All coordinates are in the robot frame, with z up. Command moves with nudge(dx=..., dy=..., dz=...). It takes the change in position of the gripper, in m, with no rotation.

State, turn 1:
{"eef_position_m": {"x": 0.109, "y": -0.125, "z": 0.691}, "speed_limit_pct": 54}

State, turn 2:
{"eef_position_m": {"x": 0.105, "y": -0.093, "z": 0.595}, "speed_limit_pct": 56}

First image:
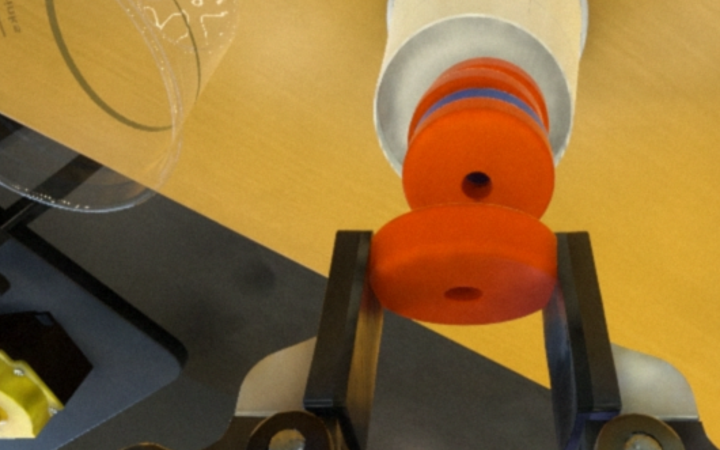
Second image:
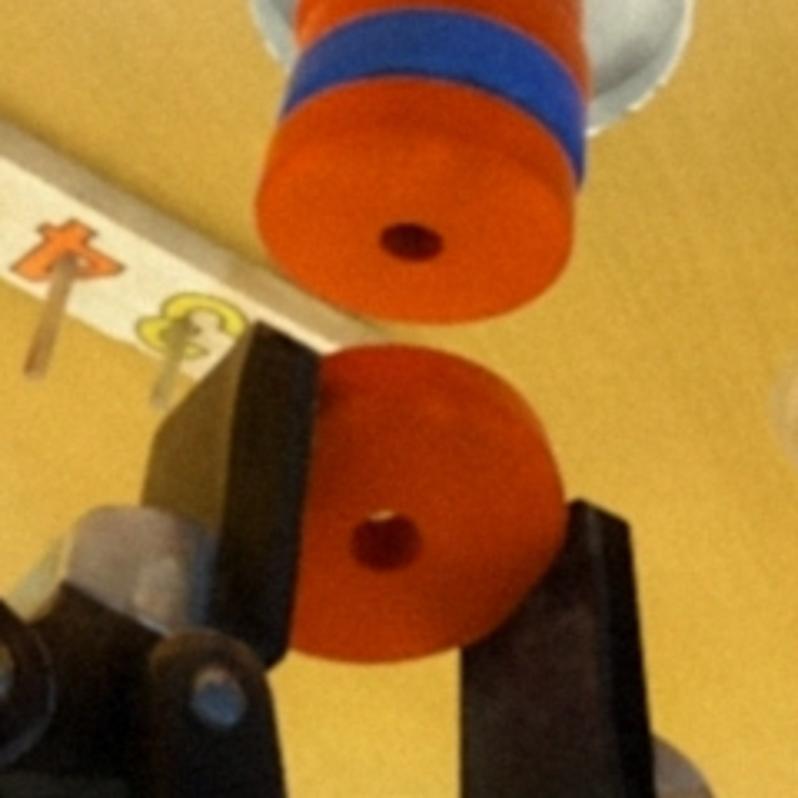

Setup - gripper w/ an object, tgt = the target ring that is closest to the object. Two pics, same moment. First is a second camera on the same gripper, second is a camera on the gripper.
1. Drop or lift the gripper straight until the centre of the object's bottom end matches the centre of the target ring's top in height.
nudge(dx=0.000, dy=0.000, dz=-0.030)
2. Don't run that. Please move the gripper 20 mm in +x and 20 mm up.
nudge(dx=0.020, dy=0.000, dz=0.020)
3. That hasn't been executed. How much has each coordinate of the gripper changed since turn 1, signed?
{"x": -0.004, "y": 0.032, "z": -0.096}
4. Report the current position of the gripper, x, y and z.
{"x": 0.105, "y": -0.093, "z": 0.595}
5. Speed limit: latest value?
56%
